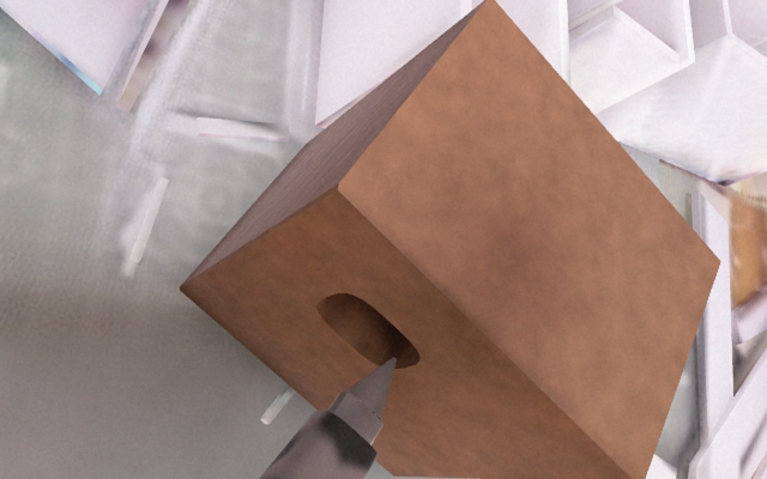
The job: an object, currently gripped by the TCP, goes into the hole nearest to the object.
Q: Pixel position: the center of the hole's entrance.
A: [367, 332]

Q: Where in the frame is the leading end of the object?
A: [395, 358]

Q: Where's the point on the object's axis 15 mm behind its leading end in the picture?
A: [348, 428]

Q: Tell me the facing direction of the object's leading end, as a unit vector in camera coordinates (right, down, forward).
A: [0.52, -0.68, 0.51]

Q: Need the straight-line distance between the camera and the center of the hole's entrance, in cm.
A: 12.9 cm

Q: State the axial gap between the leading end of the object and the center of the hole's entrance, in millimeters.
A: 1.1

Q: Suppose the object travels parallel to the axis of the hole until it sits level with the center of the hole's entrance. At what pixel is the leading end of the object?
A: [398, 353]
